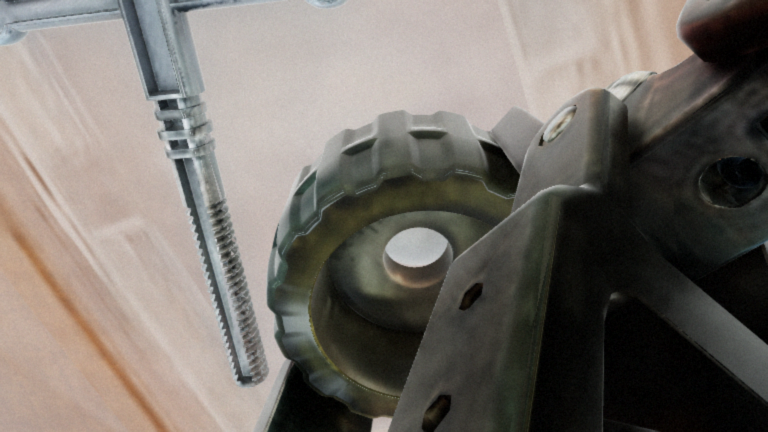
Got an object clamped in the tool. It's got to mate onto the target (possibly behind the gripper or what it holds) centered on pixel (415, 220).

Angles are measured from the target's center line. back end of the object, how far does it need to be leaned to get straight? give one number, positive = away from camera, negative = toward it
-4°
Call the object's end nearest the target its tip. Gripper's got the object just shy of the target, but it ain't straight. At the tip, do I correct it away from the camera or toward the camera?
Away
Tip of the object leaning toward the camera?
Yes
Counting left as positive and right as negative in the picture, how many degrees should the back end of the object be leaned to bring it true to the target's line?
5°
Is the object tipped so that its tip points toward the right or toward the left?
Its tip points toward the left.
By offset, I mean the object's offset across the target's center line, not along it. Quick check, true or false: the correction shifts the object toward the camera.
True
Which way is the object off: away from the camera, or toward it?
away
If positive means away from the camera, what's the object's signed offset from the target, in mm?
+2.8 mm
